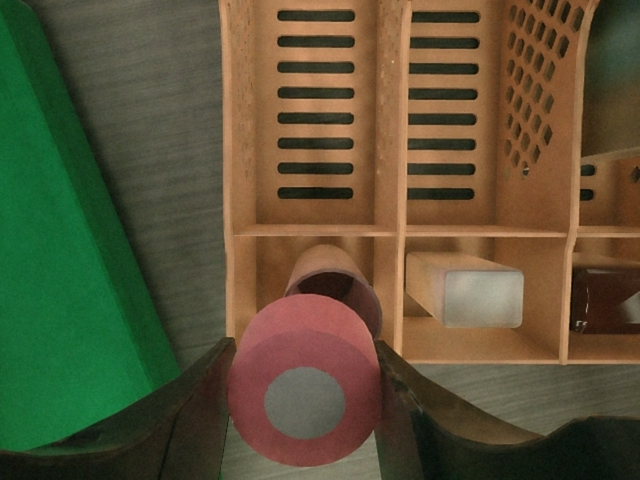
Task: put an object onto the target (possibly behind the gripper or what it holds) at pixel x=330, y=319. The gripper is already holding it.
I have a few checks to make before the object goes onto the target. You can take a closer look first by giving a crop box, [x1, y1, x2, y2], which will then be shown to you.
[230, 210, 470, 450]
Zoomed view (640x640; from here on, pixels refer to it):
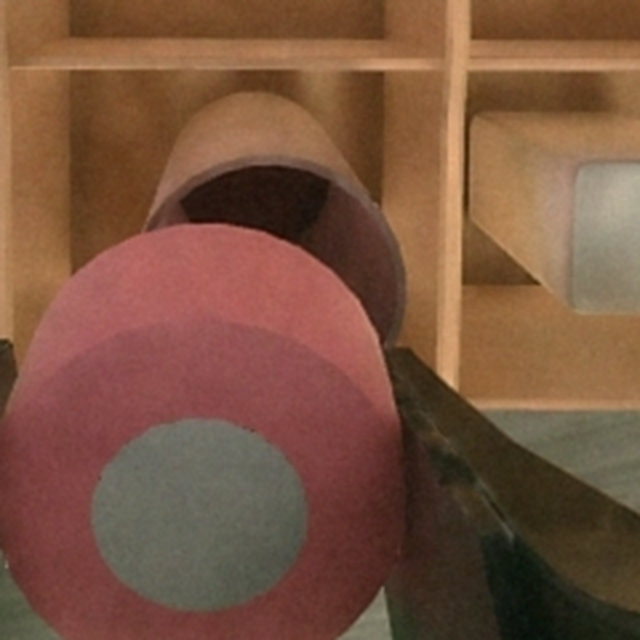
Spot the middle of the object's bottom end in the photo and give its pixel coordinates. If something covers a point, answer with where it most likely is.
(205, 395)
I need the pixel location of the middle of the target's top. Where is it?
(268, 292)
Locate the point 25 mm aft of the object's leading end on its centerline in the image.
(199, 516)
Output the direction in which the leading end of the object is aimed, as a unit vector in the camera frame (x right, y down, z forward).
[-0.01, -0.22, 0.98]
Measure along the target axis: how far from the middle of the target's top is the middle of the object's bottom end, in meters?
Hard to tell when looking along the axis: about 0.023 to 0.041 m. A look from the side would settle it.
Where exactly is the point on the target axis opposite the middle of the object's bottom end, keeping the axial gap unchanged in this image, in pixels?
(276, 356)
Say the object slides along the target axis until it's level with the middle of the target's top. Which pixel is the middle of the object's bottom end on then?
(209, 324)
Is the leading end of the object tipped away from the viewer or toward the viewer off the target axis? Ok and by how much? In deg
toward, 9°
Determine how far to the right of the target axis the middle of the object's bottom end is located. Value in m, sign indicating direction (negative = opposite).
-0.009
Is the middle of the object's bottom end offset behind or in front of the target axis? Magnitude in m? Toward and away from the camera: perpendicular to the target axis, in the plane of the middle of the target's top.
behind, 0.005 m
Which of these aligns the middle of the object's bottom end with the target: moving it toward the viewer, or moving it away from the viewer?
toward
